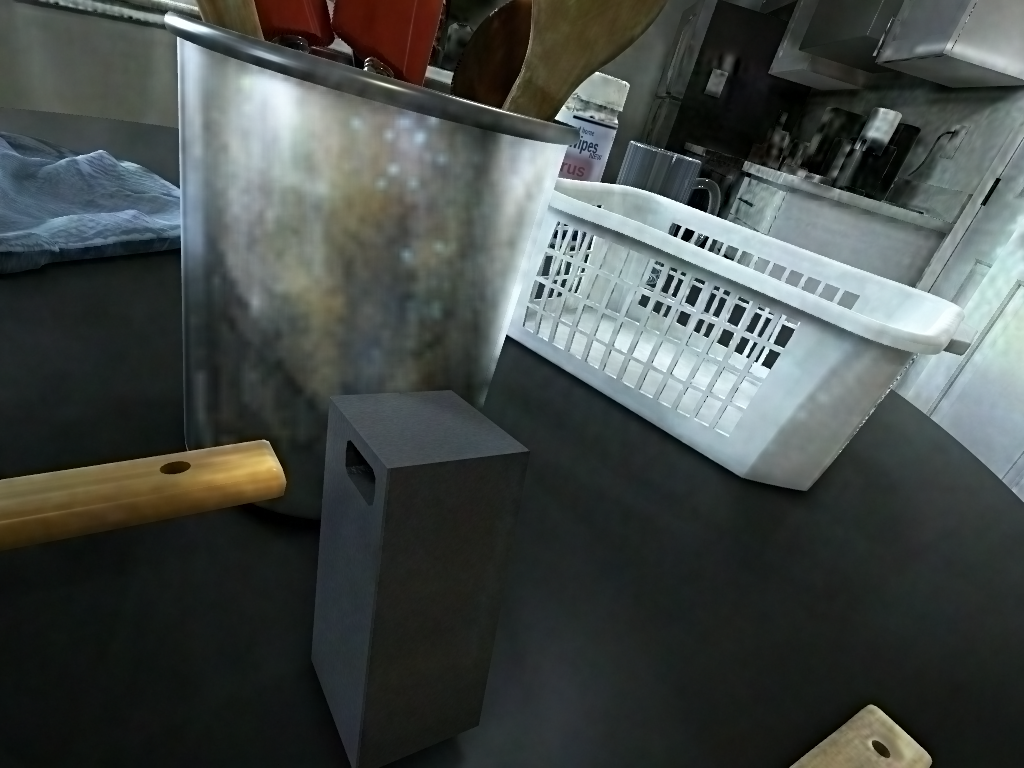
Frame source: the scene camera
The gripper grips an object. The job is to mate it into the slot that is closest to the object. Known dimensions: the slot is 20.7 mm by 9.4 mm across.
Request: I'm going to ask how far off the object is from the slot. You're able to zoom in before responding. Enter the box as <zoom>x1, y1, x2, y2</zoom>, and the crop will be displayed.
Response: <zoom>0, 260, 440, 700</zoom>
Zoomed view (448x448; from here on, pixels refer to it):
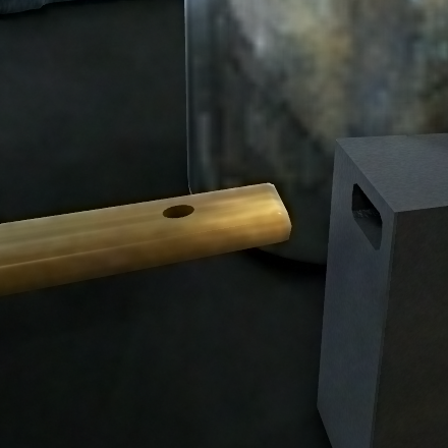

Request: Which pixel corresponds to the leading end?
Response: [283, 209]

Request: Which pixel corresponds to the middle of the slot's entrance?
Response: [366, 215]

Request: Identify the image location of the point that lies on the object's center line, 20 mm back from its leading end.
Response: [180, 226]

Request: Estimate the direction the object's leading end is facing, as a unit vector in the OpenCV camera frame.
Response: [0.84, -0.10, 0.54]

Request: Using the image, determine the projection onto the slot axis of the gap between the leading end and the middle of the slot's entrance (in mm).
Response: 16.4

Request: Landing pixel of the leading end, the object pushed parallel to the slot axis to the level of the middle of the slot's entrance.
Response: [356, 201]

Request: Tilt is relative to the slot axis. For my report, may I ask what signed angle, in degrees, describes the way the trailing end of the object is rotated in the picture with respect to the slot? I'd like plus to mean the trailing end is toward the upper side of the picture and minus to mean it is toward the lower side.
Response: -3°

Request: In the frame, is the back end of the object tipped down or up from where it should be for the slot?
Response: down

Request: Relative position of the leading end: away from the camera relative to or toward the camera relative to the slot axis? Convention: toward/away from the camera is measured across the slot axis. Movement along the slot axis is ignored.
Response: Away

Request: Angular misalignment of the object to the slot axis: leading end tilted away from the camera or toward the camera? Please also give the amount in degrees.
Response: 2° toward

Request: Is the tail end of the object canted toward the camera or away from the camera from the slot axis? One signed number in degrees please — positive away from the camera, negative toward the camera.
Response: +2
